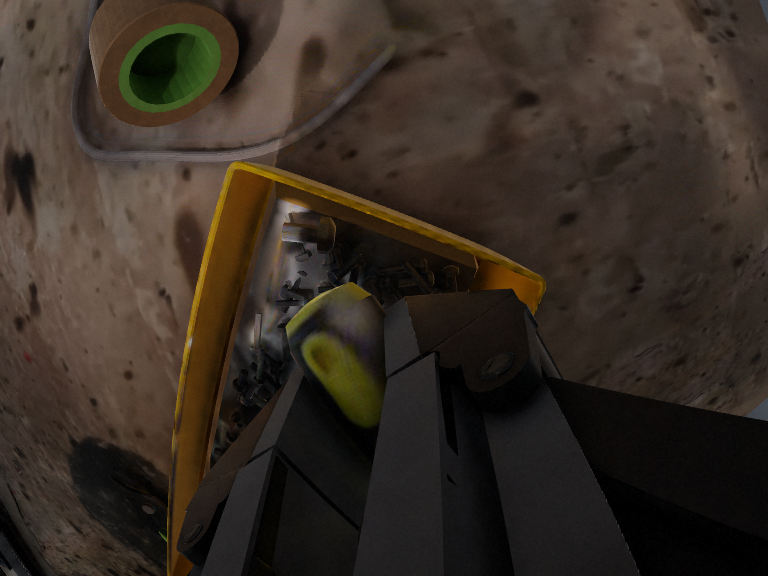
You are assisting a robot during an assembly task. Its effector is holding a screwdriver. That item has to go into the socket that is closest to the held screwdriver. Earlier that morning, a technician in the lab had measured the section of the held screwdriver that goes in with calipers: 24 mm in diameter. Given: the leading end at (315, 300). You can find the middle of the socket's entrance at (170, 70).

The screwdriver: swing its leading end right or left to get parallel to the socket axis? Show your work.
Leading end at (315, 300)
20 mm back along its center line: (364, 370)
If it were straight, that would be at (362, 372)
The difference has a component of 3.2 px right
At about 4.36 px/mm, that's 3.2 / 4.36 = 0.7 mm
Its tail end leans asin(0.7 / 20) = 2° that way, so its leading end points left
=> right

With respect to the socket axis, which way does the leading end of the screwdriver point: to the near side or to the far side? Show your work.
If it were straight, the screwdriver would be seen about 76° from end-on
It's seen about 82° from end-on
Its tail end leans 82 - 76 = 6° to the far side, so its leading end points to the near side
=> near side

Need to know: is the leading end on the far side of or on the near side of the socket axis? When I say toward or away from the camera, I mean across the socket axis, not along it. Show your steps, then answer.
Leading end at (315, 300), socket at (170, 70)
Gap along the axis ≈ 80.4 mm
Pushed straight in, it lands at (196, 91)
Its miss has a component of 31.0 px to the far side
Scale that way ≈ 2.34 px/mm
Offset = 31.0 / 2.34 = 13.2 mm
=> far side

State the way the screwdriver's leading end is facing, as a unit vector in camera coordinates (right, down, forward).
[-0.57, -0.82, 0.06]

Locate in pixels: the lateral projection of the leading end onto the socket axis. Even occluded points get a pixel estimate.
(291, 295)
